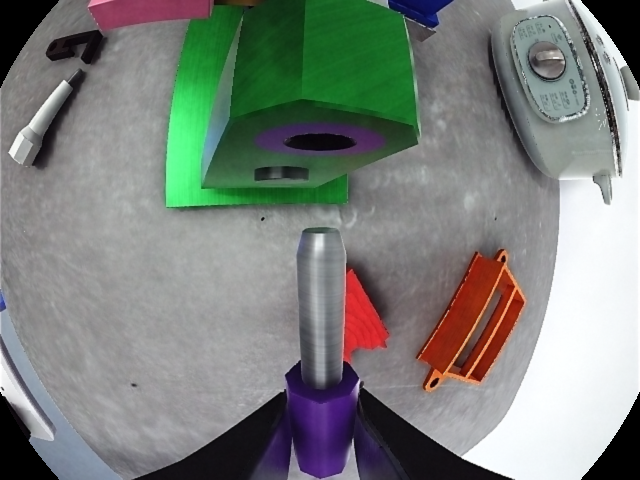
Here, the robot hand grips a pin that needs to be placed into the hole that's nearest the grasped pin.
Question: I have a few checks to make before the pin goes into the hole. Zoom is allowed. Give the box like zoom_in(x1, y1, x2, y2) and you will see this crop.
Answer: zoom_in(90, 100, 450, 460)
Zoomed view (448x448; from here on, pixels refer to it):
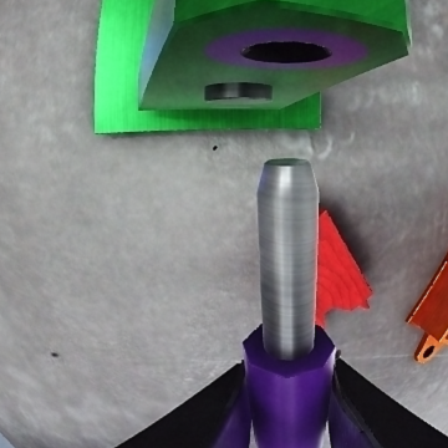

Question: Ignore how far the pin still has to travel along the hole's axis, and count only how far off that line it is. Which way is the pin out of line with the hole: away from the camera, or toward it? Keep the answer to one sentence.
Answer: It is out of line away from the camera.

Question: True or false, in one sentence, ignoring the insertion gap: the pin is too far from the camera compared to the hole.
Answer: True, it is too far from the camera.
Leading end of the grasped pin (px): (287, 160)
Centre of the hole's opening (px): (286, 52)
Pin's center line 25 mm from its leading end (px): (288, 324)
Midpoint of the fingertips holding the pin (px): (288, 379)
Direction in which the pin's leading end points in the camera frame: [-0.01, -0.99, -0.16]
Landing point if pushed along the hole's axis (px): (286, 60)
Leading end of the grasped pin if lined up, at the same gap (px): (286, 165)
